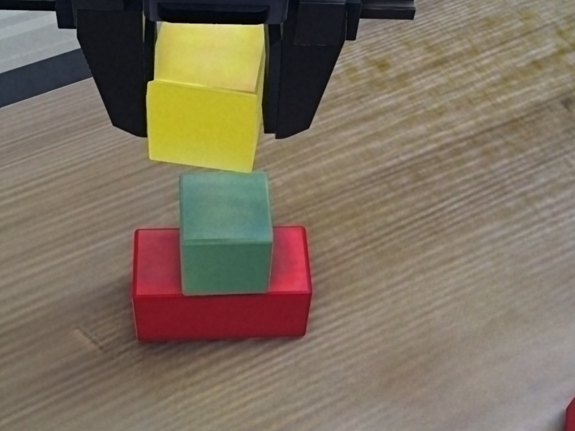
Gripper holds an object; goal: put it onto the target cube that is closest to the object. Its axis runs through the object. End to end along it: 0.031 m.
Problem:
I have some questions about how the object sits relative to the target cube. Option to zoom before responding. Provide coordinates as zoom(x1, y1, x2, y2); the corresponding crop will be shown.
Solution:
zoom(30, 0, 380, 350)
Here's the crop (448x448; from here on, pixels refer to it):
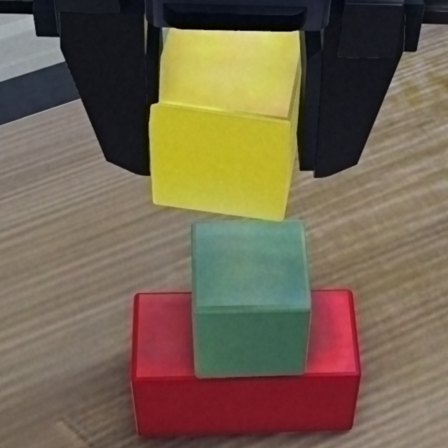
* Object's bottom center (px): [228, 166]
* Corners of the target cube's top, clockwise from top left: [190, 218], [304, 216], [312, 308], [191, 312]
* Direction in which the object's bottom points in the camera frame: [-0.09, 0.61, 0.79]
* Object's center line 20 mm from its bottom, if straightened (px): [228, 101]

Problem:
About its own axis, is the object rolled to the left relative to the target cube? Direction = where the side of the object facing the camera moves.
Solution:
Yes

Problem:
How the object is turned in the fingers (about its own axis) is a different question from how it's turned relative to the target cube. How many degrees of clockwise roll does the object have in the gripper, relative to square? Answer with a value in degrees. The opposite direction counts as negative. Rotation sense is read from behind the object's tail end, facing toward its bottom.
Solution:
10

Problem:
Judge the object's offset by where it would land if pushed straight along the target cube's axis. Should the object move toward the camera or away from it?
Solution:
toward

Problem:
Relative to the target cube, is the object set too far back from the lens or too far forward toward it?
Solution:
Too far back from the lens, 1 mm.

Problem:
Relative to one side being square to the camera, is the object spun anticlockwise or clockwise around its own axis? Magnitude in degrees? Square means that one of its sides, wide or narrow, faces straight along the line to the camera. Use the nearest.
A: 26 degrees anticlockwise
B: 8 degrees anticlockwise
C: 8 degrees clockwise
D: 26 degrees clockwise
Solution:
C

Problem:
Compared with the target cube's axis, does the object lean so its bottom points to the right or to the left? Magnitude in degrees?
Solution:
1 degree left
